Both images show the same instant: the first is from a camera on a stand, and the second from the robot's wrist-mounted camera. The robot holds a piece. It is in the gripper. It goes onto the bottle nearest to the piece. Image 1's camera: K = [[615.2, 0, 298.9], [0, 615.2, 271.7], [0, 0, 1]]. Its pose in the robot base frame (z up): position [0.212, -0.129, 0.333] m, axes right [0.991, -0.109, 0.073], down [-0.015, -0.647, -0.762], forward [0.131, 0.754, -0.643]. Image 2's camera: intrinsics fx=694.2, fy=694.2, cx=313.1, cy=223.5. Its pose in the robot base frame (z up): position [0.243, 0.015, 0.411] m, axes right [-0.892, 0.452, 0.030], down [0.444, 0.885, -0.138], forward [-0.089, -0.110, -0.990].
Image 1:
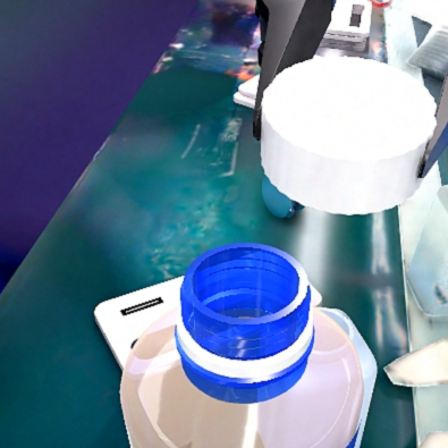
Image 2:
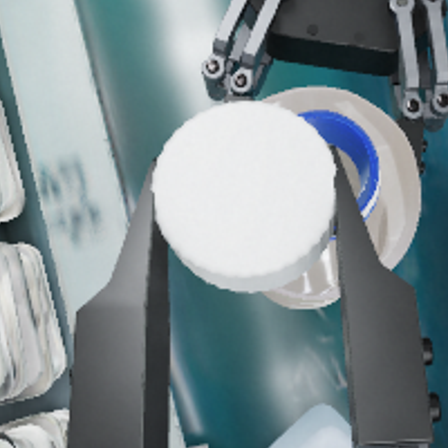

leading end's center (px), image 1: (343, 159)
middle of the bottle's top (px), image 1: (246, 280)
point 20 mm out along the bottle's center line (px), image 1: (247, 211)
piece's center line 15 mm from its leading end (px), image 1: (350, 100)
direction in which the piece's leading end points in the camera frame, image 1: [-0.05, 0.66, 0.75]
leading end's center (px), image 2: (251, 208)
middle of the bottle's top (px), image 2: (320, 165)
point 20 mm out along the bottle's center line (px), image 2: (323, 146)
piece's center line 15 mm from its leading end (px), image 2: (244, 184)
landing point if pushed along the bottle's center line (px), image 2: (258, 226)
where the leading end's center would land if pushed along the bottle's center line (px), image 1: (329, 260)
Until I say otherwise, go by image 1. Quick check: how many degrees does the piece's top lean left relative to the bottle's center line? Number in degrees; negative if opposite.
1
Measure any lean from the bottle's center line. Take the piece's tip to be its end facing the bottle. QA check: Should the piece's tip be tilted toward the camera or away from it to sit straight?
The tip should be tilted 8° toward the camera.
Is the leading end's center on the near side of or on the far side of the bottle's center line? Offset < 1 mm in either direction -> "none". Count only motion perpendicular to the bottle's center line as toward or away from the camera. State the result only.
far side
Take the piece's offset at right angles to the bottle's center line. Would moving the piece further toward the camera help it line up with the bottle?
Yes
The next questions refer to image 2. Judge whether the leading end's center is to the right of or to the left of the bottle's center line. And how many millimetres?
left, 15.9 mm
